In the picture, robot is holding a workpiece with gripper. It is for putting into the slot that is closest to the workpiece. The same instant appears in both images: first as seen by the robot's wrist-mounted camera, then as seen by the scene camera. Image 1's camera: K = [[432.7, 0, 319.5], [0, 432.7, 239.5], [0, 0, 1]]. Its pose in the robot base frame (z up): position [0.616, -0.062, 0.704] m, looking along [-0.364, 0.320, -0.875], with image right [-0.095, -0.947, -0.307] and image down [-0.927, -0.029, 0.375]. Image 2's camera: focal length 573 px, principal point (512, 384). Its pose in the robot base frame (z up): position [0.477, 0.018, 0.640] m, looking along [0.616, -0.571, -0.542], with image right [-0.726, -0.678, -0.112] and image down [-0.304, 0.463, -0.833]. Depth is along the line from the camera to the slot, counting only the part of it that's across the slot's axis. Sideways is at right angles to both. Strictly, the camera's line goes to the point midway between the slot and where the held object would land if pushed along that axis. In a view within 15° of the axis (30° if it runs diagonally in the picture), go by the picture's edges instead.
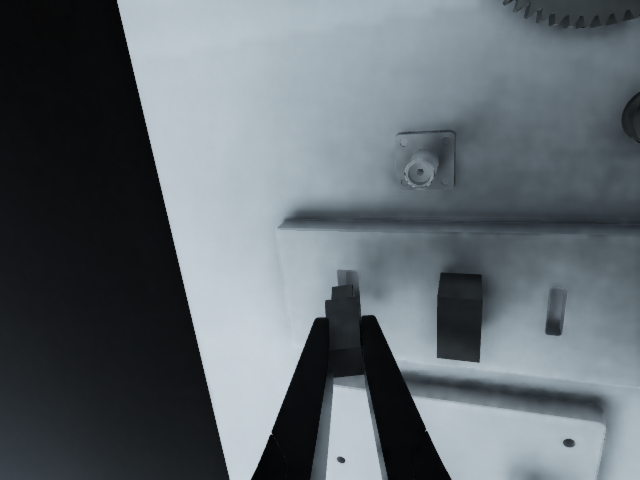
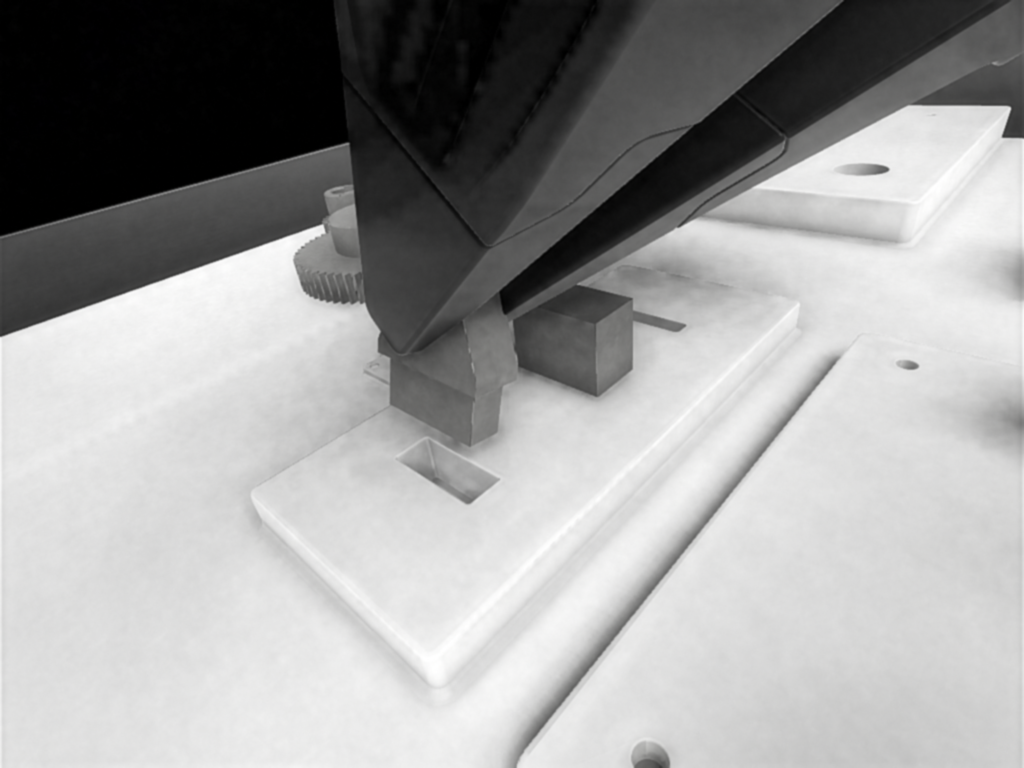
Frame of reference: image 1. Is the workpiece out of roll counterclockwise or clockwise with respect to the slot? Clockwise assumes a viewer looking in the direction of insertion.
counterclockwise

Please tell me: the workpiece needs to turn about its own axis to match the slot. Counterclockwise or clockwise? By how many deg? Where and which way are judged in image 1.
clockwise, 5 degrees

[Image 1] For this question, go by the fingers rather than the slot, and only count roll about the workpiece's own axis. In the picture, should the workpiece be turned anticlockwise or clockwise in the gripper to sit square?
clockwise

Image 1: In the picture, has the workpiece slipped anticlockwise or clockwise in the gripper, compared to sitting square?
anticlockwise

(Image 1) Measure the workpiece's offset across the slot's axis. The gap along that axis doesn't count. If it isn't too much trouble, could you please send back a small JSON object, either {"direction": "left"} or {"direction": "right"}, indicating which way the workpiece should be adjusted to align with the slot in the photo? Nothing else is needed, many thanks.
{"direction": "left"}

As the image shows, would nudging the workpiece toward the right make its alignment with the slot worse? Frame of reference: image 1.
Yes

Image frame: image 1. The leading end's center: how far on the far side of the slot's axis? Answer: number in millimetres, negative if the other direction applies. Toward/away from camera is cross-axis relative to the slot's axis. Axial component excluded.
-1

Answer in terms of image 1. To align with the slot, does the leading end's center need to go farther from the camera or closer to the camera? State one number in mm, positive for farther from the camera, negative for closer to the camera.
1
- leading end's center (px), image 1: (346, 309)
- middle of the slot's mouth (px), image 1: (349, 295)
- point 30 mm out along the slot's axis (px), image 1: (323, 345)
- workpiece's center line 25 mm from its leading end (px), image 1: (347, 361)
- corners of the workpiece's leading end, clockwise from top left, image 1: (331, 286), (352, 284), (361, 330), (341, 333)
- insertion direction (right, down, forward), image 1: [0.31, -0.37, 0.87]
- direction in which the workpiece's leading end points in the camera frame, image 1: [0.05, -0.43, 0.90]
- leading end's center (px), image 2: (442, 417)
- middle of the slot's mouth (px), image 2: (445, 467)
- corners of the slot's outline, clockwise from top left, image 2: (394, 457), (426, 435), (501, 478), (468, 504)
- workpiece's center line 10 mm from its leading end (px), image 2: (445, 362)
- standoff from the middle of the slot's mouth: 10 mm
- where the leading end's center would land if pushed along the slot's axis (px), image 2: (451, 462)
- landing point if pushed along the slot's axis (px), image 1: (353, 295)
